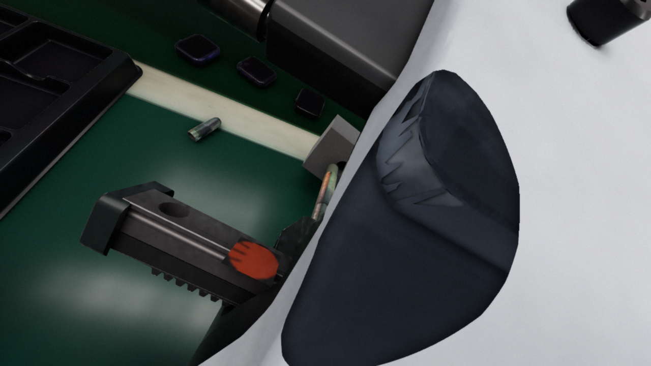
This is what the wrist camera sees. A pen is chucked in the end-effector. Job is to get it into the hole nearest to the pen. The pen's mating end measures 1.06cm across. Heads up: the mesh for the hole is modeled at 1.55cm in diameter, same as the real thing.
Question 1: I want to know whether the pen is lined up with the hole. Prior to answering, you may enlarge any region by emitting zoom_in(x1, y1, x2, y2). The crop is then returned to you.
zoom_in(280, 120, 380, 220)
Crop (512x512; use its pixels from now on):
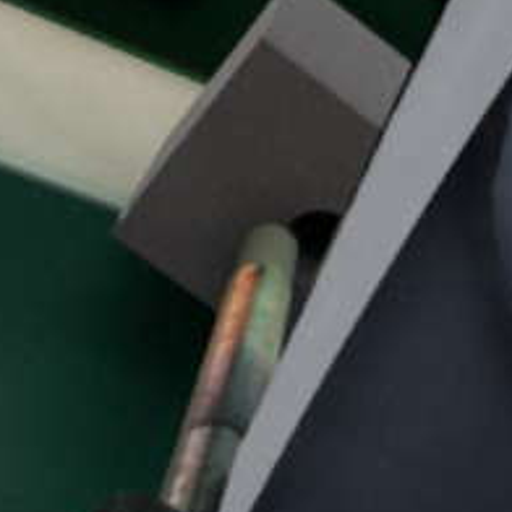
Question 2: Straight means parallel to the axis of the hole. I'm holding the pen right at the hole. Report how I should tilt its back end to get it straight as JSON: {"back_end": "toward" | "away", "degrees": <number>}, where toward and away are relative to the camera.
{"back_end": "toward", "degrees": 1.6}
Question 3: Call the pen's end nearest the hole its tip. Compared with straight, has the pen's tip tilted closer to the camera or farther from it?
Closer to the camera.
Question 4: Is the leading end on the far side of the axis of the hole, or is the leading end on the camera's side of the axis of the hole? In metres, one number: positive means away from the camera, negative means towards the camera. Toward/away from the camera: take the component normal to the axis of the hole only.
-0.0005
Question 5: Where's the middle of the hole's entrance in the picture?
(321,250)
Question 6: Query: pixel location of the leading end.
(271,245)
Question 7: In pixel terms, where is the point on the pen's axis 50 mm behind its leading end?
(231,397)
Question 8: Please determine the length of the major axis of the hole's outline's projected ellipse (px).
86 px
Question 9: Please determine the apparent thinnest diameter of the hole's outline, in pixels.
78 px
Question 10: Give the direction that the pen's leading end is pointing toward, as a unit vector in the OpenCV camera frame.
[0.14, -0.49, 0.86]
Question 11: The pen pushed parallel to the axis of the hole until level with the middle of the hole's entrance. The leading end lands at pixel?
(273,237)
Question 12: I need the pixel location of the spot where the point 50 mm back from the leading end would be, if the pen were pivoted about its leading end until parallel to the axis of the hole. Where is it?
(231,389)
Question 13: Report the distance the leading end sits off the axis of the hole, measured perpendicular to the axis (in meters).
0.0088 m
